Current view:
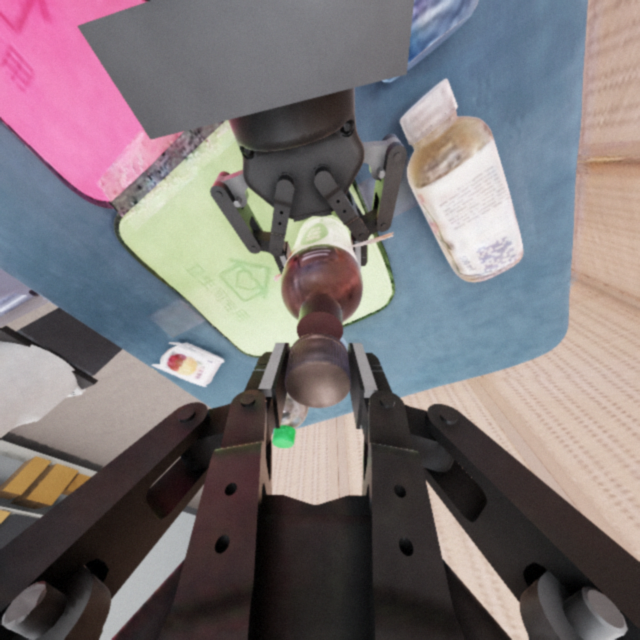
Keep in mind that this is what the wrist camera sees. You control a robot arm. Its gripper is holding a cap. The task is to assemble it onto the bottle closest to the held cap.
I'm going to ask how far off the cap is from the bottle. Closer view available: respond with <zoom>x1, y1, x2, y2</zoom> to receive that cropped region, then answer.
<zoom>250, 280, 400, 430</zoom>
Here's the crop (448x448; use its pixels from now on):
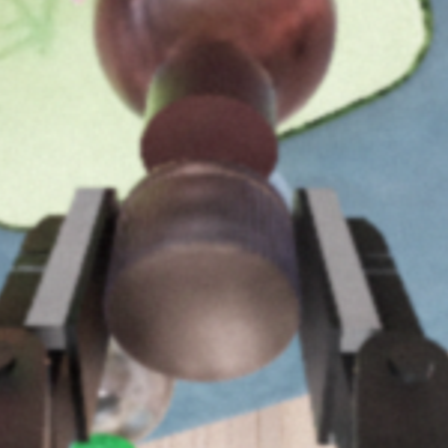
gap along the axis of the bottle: 14 mm
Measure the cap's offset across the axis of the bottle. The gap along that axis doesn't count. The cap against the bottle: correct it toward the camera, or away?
toward the camera
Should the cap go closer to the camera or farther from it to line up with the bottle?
Closer
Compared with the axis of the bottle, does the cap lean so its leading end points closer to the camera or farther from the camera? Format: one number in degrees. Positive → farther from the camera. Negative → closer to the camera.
7
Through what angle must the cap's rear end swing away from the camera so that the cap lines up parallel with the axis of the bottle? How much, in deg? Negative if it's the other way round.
7
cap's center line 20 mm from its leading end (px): (203, 307)
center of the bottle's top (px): (209, 153)
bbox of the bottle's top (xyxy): [139, 95, 278, 204]
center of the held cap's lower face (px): (204, 228)
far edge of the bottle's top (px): (206, 204)
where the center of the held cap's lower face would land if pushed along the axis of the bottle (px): (206, 179)
